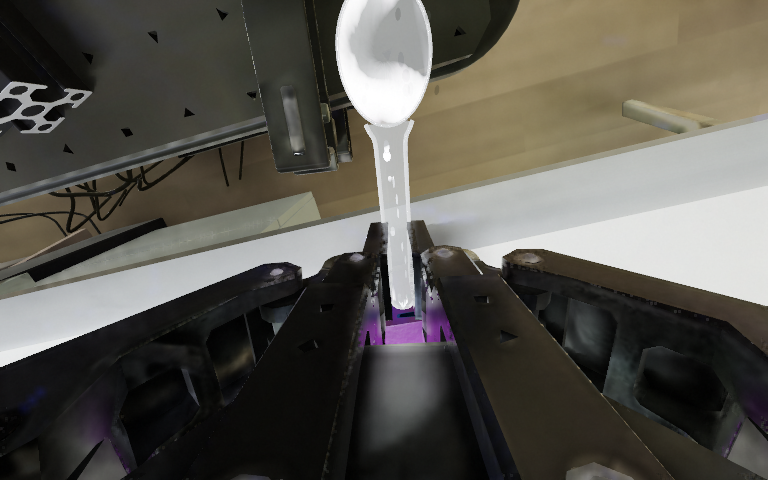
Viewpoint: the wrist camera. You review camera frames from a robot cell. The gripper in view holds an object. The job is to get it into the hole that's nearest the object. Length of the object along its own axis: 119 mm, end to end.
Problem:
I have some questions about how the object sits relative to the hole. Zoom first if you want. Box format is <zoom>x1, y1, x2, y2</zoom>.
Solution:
<zoom>330, 230, 470, 370</zoom>
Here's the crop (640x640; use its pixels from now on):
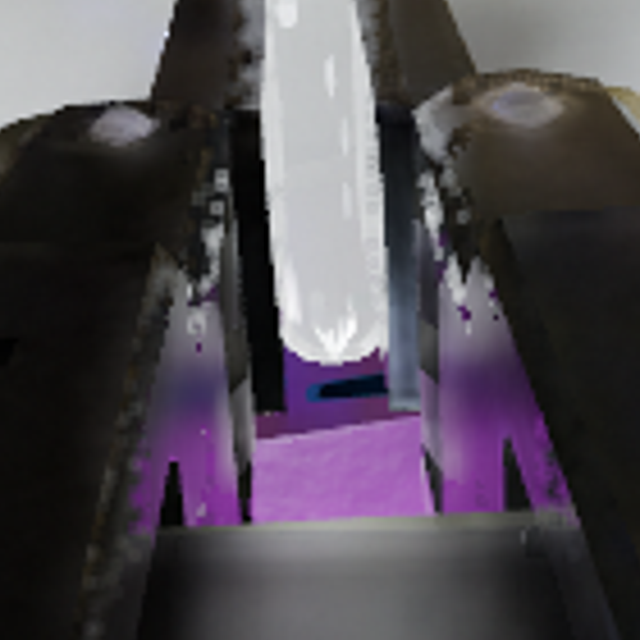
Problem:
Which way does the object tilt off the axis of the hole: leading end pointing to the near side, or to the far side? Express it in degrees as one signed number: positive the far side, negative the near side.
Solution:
15
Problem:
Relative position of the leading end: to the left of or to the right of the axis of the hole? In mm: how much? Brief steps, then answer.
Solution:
Leading end at (336, 357), hole at (375, 385)
Gap along the axis ≈ 5.3 mm
Pushed straight in, it lands at (344, 400)
Its miss has a component of 32.8 px left
Scale that way ≈ 9.62 px/mm
Offset = 32.8 / 9.62 = 3.4 mm
So: left, 3.4 mm
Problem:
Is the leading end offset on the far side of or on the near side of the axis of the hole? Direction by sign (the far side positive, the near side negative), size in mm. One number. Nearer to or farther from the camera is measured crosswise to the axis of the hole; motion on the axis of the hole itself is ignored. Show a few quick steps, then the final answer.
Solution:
Leading end at (336, 357), hole at (375, 385)
Gap along the axis ≈ 5.3 mm
Pushed straight in, it lands at (344, 400)
Its miss has a component of 9.0 px to the near side
Scale that way ≈ 5.58 px/mm
Offset = 9.0 / 5.58 = 1.6 mm
So: -1.6
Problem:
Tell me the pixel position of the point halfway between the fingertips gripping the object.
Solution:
(311, 67)
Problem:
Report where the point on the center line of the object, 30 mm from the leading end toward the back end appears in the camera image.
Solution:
(318, 125)
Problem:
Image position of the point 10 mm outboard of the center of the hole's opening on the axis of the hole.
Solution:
(359, 303)
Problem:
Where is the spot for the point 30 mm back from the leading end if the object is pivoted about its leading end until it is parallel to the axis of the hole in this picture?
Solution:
(282, 89)
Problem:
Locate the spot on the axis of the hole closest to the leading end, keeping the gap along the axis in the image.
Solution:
(367, 343)
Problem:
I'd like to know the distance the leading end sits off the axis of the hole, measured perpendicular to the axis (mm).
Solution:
3.8 mm
